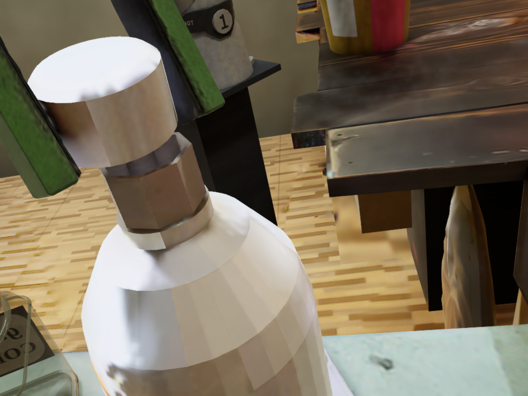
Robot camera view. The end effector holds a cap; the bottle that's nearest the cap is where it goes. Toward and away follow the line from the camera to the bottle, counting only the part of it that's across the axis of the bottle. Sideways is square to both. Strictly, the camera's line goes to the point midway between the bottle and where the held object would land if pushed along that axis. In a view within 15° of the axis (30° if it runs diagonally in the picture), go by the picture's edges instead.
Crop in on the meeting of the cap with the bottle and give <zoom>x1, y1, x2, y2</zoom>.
<zoom>40, 30, 260, 250</zoom>
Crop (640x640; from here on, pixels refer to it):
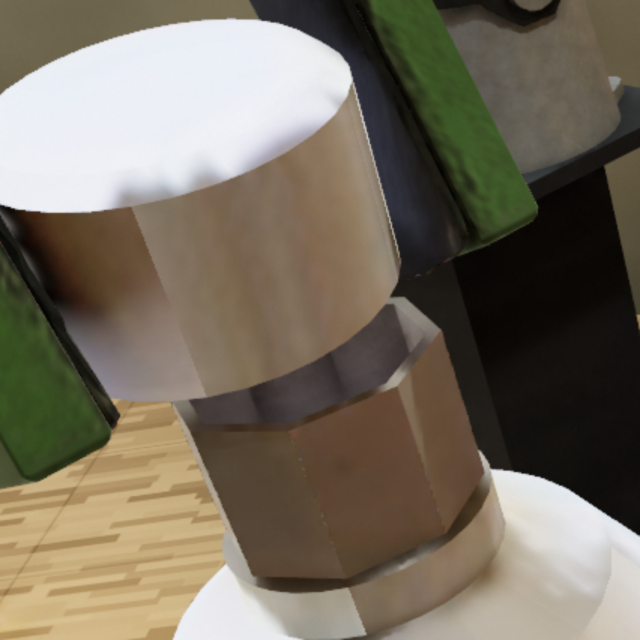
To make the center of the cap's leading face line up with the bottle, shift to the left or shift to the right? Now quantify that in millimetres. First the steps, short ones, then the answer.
Leading end at (225, 294), bottle at (302, 361)
Gap along the axis ≈ 9.4 mm
Pushed straight on, it lands at (259, 381)
Its miss has a component of 47.4 px to the left
Scale that way ≈ 10.5 px/mm
Offset = 47.4 / 10.5 = 4.5 mm
So: Right, 4.5 mm
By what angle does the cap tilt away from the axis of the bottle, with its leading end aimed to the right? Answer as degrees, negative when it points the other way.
-1
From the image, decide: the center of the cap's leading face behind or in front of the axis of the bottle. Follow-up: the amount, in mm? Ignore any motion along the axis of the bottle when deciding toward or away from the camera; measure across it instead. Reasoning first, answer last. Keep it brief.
Leading end at (225, 294), bottle at (302, 361)
Gap along the axis ≈ 9.4 mm
Pushed straight on, it lands at (259, 381)
Its miss has a component of 5.4 px toward the viewer
Scale that way ≈ 4.29 px/mm
Offset = 5.4 / 4.29 = 1.3 mm
So: In front, 1.3 mm
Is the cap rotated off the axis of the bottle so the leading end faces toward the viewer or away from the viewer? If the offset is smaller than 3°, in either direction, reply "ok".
Away
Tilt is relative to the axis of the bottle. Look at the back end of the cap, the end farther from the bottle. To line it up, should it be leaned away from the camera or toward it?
Away
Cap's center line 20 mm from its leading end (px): (152, 95)
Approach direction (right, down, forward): [0.19, 0.82, 0.54]
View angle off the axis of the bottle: 66°
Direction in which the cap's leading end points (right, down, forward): [0.12, 0.75, 0.65]
